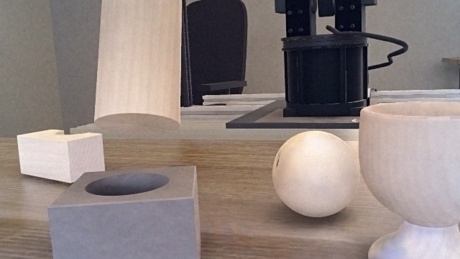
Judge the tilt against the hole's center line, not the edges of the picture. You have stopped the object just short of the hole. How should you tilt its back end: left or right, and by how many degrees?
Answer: Left, 7°
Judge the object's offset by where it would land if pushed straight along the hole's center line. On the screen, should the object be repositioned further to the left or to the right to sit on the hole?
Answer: It should be repositioned further to the left.
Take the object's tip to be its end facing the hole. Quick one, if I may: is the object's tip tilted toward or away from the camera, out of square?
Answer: Toward
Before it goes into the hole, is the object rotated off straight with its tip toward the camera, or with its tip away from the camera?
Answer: It's rotated with its tip toward the camera.
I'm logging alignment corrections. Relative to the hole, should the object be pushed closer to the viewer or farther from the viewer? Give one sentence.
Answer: It should be pushed farther from the viewer.
